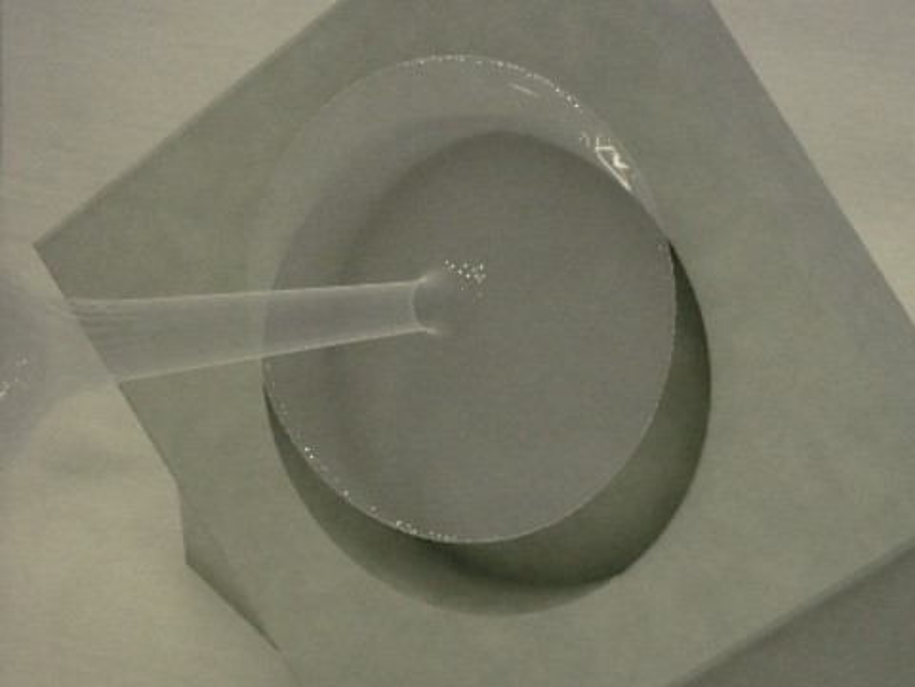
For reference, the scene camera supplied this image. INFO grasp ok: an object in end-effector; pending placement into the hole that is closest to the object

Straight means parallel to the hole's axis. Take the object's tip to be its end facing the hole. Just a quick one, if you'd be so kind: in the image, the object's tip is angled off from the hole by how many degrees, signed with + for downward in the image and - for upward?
+2.4°
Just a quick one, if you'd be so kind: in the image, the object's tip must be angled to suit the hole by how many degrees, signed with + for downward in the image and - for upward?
-2.4°
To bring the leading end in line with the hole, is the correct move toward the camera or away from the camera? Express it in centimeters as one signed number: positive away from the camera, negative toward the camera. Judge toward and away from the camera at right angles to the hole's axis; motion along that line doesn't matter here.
0.31
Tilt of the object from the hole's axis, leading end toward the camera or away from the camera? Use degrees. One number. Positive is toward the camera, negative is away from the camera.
4.4
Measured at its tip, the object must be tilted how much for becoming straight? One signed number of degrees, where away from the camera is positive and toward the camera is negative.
+4.4°
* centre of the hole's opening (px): [478, 375]
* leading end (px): [456, 301]
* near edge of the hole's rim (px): [704, 323]
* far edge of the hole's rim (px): [269, 423]
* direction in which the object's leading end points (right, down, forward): [0.43, -0.12, 0.90]
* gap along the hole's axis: 0.81 cm
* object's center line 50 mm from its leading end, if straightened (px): [244, 343]
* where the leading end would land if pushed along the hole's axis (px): [483, 296]
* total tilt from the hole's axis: 5.0°
